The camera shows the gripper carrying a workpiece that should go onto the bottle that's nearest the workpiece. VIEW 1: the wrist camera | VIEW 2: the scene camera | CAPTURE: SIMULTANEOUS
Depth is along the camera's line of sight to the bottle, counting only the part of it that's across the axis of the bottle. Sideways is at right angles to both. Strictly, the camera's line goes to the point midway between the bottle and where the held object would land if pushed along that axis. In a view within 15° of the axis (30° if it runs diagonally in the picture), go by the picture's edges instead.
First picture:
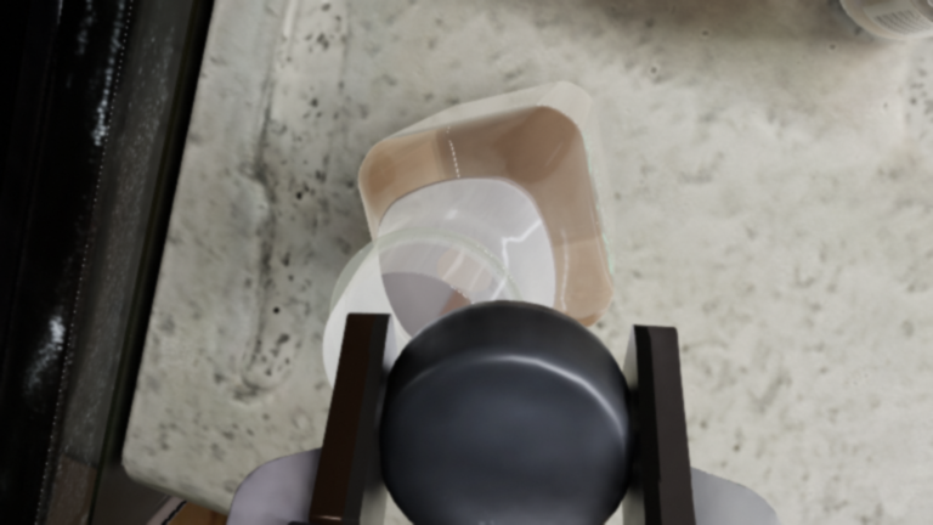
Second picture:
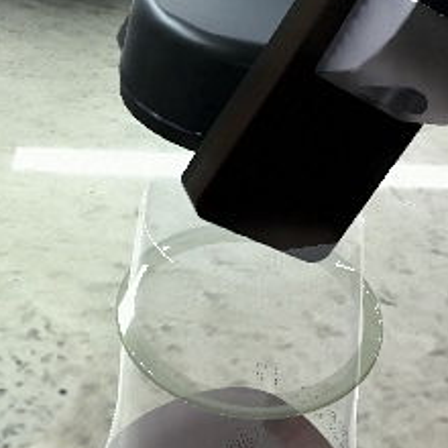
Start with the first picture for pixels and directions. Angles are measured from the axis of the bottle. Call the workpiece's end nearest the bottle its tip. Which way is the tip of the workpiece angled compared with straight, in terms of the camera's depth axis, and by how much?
Toward the camera, 6°

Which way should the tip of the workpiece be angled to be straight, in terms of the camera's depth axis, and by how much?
Away from the camera, 6°

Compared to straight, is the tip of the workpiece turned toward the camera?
Yes

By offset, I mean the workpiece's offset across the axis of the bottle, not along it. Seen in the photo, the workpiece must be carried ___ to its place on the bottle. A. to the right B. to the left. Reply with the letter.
B

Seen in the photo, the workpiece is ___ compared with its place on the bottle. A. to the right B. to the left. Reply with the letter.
A

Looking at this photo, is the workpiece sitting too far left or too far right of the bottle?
It's sitting too far right.

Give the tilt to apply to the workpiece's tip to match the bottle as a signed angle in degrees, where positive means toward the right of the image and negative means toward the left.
+8°

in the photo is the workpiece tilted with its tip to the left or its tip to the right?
left

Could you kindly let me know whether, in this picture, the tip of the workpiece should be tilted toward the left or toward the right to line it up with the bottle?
The tip should be tilted toward the right.
